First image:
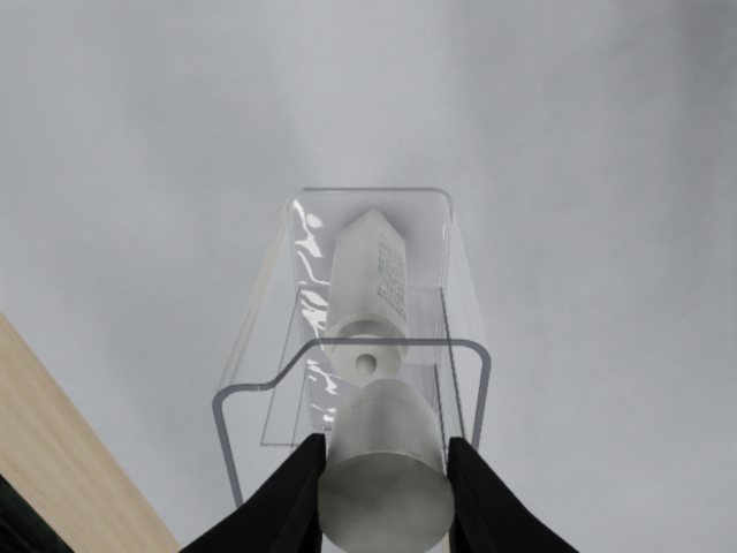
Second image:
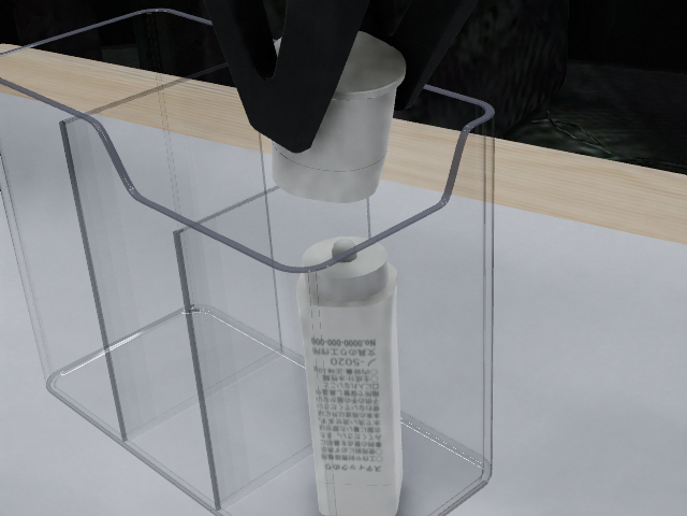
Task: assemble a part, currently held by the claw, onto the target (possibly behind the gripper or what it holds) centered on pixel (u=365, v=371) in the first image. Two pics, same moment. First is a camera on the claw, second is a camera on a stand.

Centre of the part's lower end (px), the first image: [385, 423]
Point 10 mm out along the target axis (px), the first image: [364, 399]
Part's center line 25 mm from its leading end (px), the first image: [383, 504]
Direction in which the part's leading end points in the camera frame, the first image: [0.04, -0.36, 0.93]
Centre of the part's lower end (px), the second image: [327, 170]
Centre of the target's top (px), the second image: [343, 241]
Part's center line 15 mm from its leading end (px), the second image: [333, 108]
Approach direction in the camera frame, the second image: [0.06, 0.87, 0.48]
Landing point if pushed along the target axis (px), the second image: [333, 253]
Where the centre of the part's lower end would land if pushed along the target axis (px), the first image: [385, 365]
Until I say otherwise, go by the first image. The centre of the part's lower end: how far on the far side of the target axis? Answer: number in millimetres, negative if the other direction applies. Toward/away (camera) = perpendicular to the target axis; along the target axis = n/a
-2
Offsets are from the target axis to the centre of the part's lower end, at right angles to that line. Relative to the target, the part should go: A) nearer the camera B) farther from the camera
B
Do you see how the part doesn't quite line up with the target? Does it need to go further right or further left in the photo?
It needs to go further left.
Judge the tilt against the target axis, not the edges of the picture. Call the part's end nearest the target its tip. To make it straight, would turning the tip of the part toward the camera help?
Yes
